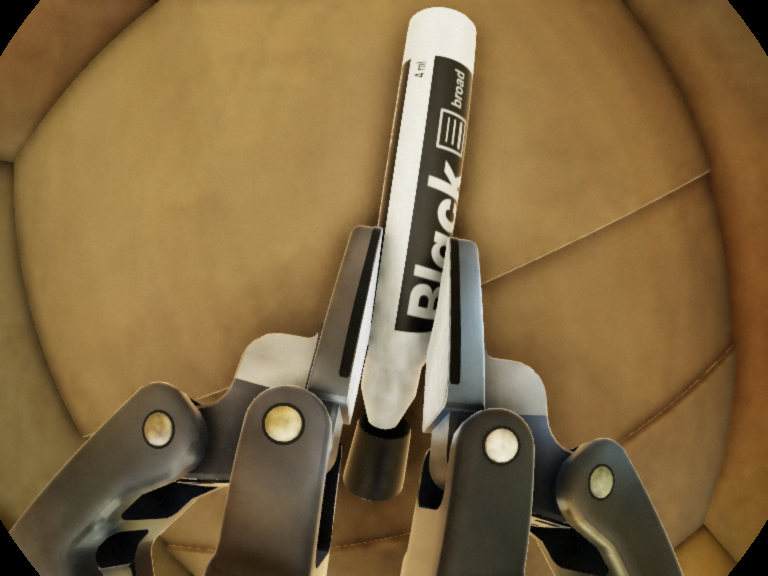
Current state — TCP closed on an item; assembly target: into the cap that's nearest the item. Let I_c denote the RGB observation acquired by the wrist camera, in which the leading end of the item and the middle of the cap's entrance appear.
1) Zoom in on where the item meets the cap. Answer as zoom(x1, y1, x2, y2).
zoom(270, 240, 500, 470)
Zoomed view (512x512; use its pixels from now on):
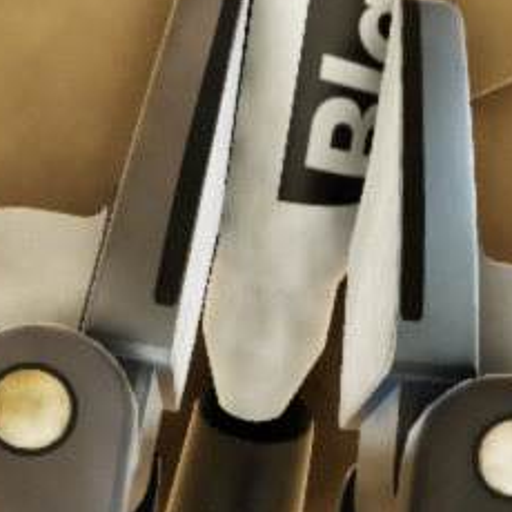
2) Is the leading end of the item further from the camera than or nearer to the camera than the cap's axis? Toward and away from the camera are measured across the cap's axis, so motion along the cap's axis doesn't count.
nearer
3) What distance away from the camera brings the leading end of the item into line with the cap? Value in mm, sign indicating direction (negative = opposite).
2.6
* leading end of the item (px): (251, 402)
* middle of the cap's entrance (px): (255, 412)
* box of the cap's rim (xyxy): [197, 382, 312, 445]
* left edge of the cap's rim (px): (198, 400)
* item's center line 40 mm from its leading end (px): (307, 77)
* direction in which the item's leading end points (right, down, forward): [-0.15, 0.98, 0.15]
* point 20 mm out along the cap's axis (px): (282, 270)
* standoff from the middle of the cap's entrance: 2.9 mm
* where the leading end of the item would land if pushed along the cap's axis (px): (247, 421)
